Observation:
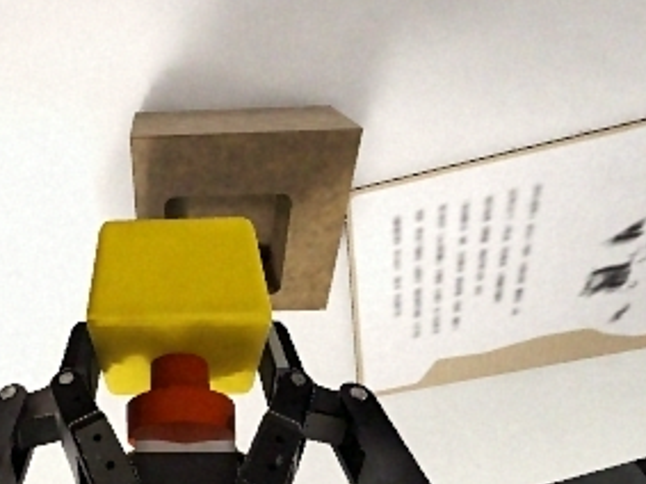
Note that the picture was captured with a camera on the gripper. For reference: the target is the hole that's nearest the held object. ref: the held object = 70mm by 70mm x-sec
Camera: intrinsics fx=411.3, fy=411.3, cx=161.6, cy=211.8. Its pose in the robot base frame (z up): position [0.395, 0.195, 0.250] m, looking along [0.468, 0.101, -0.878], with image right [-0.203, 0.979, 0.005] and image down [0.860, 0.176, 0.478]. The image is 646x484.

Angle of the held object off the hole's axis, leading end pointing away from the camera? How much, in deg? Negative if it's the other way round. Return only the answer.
-16

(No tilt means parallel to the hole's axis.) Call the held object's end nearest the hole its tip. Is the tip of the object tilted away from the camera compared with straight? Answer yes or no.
no

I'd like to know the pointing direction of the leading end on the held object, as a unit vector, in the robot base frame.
[-0.27, -0.05, -0.96]

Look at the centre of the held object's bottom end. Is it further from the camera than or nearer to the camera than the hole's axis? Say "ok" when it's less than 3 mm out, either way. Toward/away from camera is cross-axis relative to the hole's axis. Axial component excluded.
nearer

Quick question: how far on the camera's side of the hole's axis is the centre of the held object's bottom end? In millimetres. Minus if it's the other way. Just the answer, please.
18.2

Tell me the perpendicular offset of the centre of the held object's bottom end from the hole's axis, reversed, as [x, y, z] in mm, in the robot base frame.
[6.5, 32.5, 0.0]

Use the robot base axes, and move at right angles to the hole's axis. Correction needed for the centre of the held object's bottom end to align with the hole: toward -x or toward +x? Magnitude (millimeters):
6.5 mm +x

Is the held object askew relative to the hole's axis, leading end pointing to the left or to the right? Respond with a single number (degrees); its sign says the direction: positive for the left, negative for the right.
-3
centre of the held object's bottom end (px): (176,261)
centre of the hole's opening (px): (225,249)
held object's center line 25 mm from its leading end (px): (177,303)
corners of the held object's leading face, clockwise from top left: (103,218), (248,214), (235,297), (119,299)
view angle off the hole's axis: 35 degrees
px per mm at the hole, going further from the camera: 1.4
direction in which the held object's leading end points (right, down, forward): [0.00, -0.70, 0.71]
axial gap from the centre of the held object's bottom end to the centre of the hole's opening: 30.8 mm
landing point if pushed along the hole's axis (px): (174,230)
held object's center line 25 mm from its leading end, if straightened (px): (178,293)
